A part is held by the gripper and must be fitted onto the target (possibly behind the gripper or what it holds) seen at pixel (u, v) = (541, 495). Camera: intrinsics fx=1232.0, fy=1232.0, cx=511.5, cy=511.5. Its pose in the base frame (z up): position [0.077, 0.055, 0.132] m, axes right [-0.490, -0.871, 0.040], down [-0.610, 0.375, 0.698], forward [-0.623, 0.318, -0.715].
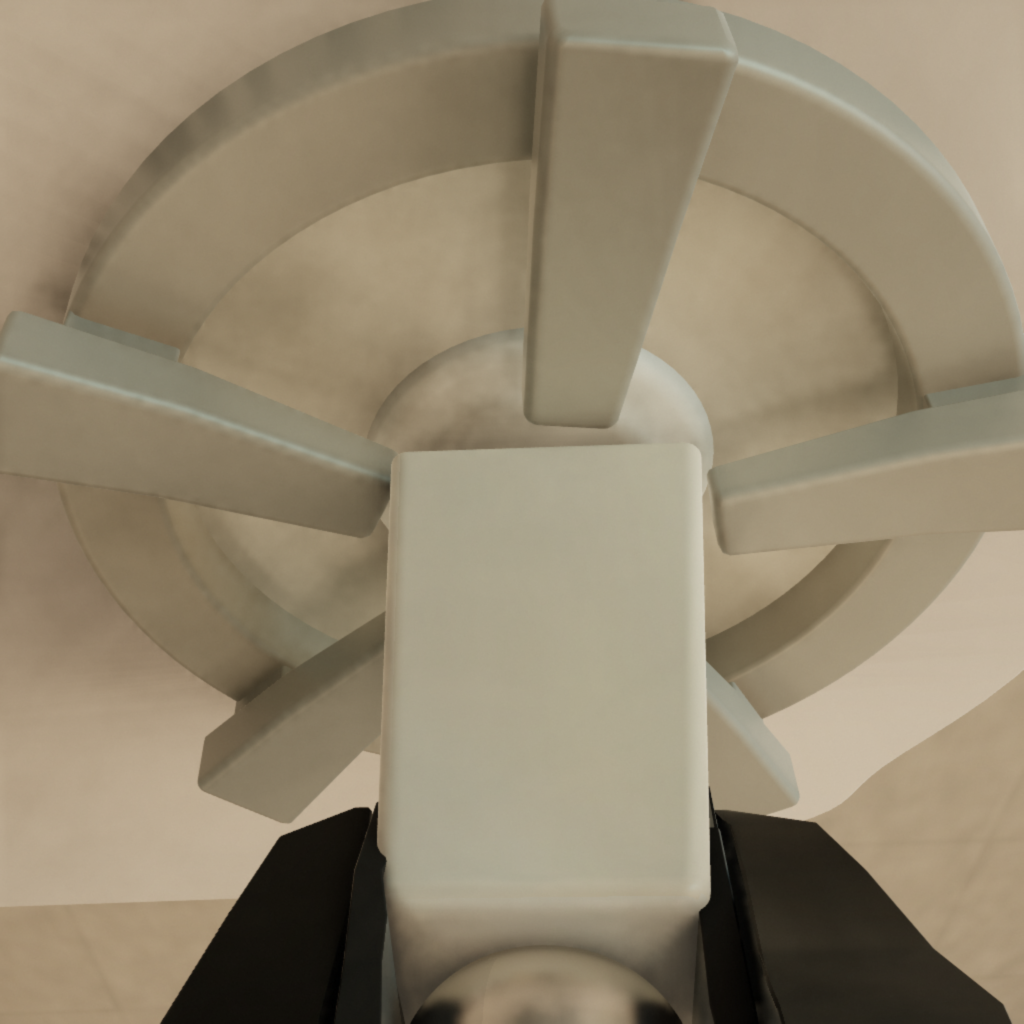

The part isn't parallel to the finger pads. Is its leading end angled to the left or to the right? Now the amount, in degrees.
Right, 1°
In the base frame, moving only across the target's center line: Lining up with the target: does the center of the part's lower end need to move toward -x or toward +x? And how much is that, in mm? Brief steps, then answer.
Move to the right ≈ -0.5 mm, along [-0.42, -0.91, 0.00]
Move away from the viewer ≈ 4.5 mm, along [-0.91, 0.42, 0.00]
x: -0.5 × -0.42 + 4.5 × -0.91 = -3.9 mm
=> -x, 3.9 mm
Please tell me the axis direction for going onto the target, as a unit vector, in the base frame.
[0.00, 0.00, -1.00]
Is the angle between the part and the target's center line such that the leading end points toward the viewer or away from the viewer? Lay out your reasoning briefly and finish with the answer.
Leading end at (551, 564)
50 mm back along its center line: (548, 910)
If it were straight, that would be at (583, 944)
The difference has a component of 32.0 px toward the viewer
At about 5.07 px/mm, that's 32.0 / 5.07 = 6.3 mm
Its rear end leans asin(6.3 / 50) = 7° that way, so its leading end points away from the viewer
=> Away
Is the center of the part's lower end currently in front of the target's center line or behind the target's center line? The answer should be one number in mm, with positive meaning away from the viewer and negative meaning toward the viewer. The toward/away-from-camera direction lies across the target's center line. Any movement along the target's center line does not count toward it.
-4.5
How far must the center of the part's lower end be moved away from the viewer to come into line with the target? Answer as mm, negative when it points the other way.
4.5
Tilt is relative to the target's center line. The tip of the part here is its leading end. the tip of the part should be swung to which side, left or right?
left
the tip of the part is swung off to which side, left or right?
right
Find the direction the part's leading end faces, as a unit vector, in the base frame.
[-0.14, 0.00, -0.99]
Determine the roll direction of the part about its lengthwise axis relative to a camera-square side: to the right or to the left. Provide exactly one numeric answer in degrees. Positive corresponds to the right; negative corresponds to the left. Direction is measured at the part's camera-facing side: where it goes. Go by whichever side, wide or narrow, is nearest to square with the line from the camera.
-3
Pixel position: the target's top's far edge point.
(548, 581)
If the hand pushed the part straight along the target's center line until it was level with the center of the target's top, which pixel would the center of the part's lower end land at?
(543, 471)
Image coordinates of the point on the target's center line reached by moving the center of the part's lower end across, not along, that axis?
(548, 589)
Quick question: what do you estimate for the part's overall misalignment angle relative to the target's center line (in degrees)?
8°
